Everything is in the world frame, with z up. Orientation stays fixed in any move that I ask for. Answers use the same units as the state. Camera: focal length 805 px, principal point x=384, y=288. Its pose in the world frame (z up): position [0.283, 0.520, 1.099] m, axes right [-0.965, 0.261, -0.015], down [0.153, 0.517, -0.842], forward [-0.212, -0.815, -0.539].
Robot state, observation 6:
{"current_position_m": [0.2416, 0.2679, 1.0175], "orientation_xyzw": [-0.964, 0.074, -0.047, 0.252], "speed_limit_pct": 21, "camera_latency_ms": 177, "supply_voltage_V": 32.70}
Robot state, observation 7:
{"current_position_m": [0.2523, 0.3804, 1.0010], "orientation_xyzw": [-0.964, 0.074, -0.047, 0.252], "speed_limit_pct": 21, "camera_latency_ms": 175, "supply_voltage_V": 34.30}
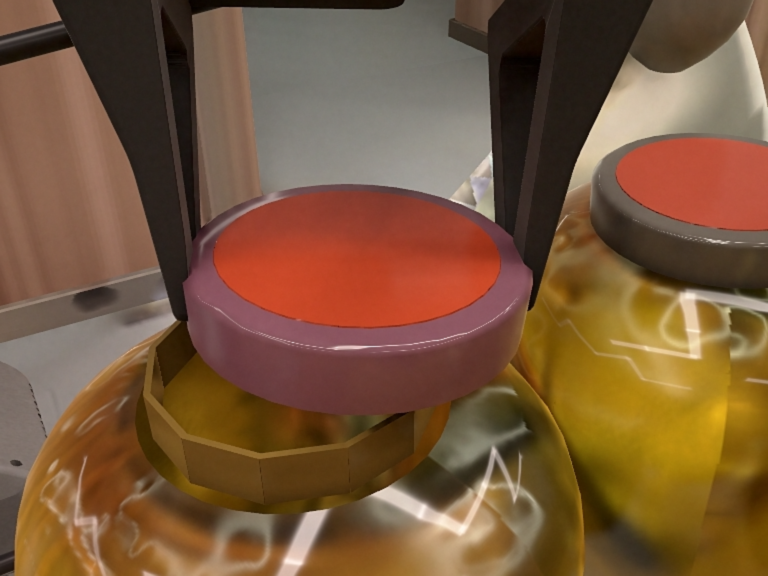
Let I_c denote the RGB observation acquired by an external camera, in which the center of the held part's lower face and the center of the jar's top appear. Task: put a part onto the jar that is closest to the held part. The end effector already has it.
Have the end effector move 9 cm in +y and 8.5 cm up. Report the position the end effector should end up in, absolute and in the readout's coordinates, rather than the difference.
[0.2523, 0.4704, 1.0860]
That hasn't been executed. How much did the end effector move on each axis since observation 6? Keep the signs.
[0.0107, 0.1125, -0.0165]
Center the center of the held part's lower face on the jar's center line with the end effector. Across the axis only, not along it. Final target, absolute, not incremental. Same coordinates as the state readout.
[0.2677, 0.3860, 1.0010]
